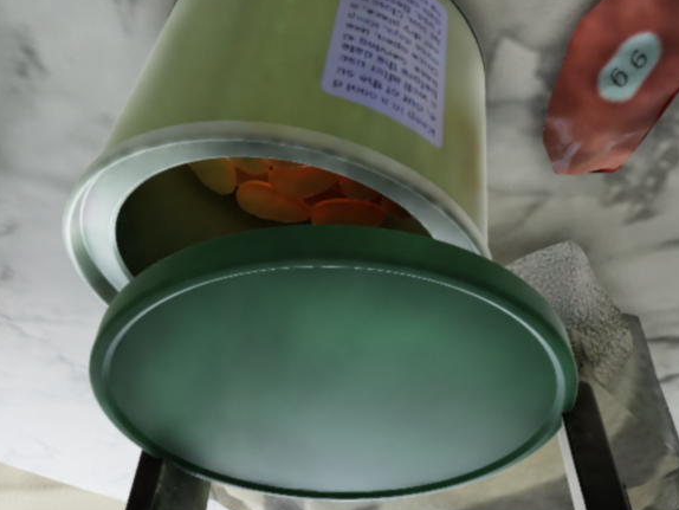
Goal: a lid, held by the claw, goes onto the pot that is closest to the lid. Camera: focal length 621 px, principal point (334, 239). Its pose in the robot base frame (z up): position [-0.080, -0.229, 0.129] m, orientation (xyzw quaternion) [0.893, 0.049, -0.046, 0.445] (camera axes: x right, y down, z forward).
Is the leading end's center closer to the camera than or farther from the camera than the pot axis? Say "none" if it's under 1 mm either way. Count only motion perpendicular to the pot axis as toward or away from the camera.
farther
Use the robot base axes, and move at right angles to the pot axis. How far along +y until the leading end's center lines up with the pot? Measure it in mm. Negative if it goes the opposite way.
6.4
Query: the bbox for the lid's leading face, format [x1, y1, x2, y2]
[99, 223, 568, 477]
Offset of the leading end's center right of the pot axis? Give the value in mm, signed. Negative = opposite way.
14.4
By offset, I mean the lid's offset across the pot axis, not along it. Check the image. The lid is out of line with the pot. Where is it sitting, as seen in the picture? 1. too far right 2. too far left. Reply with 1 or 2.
1
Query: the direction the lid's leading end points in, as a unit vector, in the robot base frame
[-0.10, -0.12, -0.99]
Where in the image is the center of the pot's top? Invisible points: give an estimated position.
(275, 292)
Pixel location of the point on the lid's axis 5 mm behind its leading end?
(332, 406)
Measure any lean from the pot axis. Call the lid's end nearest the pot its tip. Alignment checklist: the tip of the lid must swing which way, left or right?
right
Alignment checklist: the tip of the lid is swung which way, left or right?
left
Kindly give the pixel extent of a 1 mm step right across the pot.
4.9
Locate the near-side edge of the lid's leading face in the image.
(371, 222)
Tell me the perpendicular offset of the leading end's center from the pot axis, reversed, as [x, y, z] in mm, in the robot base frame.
[-13.9, 6.4, 0.0]
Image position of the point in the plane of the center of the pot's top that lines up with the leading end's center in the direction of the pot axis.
(342, 317)
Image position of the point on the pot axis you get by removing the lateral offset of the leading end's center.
(261, 359)
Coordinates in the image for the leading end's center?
(333, 383)
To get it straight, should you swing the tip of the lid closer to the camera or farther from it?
closer
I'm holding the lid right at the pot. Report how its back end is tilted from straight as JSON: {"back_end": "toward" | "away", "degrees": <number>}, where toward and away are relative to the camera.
{"back_end": "toward", "degrees": 7}
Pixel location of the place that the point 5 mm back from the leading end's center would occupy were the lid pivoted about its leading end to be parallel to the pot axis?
(330, 407)
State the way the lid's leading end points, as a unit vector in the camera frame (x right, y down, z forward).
[0.02, -0.72, 0.69]
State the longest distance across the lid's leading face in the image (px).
471 px
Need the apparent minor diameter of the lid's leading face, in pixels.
253 px
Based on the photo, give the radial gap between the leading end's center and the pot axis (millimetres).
15.3 mm
